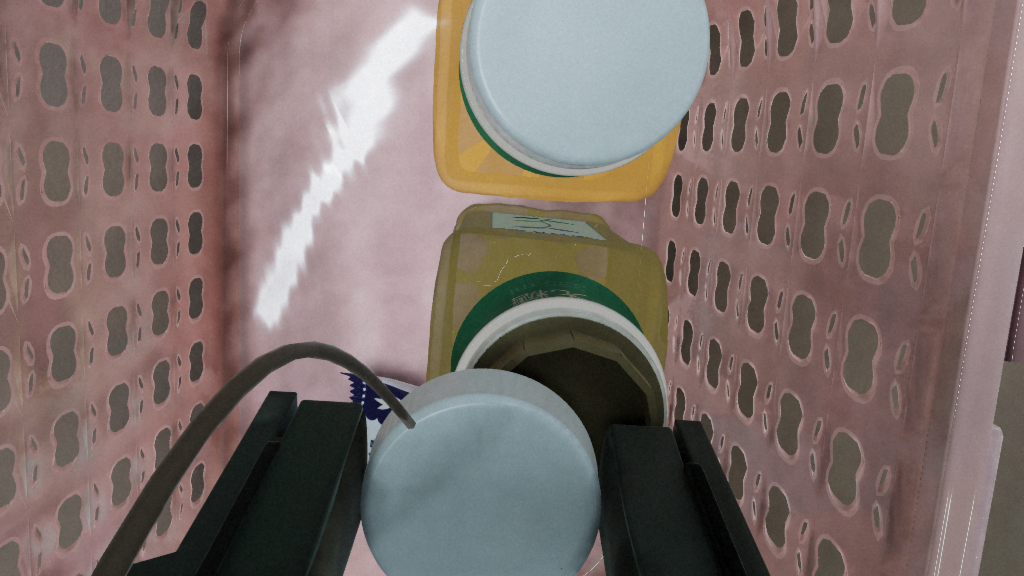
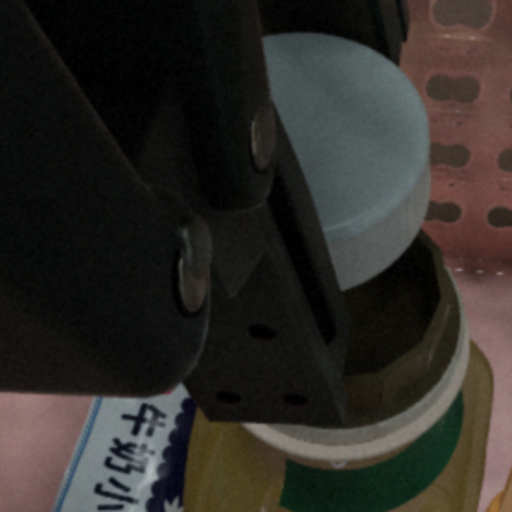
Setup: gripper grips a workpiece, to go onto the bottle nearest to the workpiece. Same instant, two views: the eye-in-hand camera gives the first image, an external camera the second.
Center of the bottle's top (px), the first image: (566, 433)
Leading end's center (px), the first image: (482, 477)
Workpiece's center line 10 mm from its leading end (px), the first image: (481, 504)
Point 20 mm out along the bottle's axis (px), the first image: (579, 481)
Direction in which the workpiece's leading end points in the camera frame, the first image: [-0.01, -0.19, 0.98]
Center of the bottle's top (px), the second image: (336, 285)
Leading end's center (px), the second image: (299, 189)
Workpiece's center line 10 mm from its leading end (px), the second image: (294, 143)
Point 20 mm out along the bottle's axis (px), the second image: (333, 201)
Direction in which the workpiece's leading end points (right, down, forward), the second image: [0.06, 0.42, 0.91]
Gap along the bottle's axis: 3.2 mm
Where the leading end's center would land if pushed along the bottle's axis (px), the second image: (300, 202)
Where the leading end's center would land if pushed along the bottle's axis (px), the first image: (483, 469)
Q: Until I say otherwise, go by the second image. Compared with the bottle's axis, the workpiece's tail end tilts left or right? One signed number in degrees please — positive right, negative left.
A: -1
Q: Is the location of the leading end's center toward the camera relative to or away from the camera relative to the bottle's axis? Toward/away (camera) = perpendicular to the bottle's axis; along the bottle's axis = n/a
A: Away
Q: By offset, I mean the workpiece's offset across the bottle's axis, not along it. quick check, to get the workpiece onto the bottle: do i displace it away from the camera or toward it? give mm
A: toward the camera, 15.3 mm
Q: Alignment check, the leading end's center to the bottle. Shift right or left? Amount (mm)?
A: Right, 4.6 mm
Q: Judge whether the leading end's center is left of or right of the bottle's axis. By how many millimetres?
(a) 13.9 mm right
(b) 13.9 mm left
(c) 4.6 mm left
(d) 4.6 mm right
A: c
